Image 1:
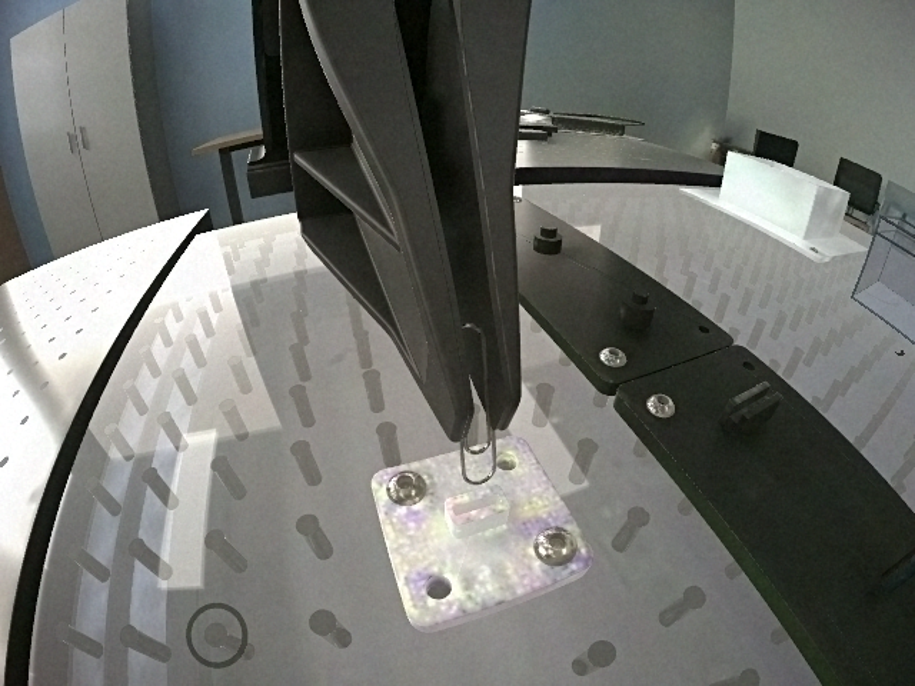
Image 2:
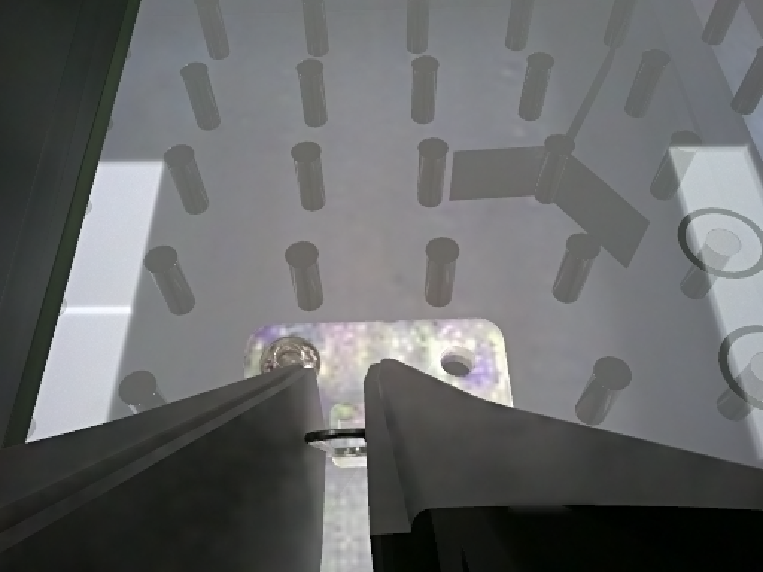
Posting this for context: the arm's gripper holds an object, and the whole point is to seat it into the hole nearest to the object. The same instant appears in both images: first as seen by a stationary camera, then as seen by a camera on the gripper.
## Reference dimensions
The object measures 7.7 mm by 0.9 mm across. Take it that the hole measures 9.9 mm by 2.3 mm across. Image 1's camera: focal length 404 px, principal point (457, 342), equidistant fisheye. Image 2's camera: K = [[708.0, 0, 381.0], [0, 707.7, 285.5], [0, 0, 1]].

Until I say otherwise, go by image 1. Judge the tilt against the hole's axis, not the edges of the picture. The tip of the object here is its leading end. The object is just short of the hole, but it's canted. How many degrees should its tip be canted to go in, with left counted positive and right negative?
+5°
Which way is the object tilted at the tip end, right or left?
Right
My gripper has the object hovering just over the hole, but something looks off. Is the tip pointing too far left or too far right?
Too far right.
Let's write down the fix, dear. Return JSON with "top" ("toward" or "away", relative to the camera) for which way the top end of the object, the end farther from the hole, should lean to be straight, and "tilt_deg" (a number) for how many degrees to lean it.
{"top": "toward", "tilt_deg": 17}
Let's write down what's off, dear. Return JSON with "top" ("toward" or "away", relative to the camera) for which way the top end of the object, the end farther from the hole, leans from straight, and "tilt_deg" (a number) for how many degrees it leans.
{"top": "away", "tilt_deg": 17}
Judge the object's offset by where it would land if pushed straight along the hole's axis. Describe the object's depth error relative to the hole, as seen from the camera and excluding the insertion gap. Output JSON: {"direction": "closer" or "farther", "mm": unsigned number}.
{"direction": "farther", "mm": 4.7}
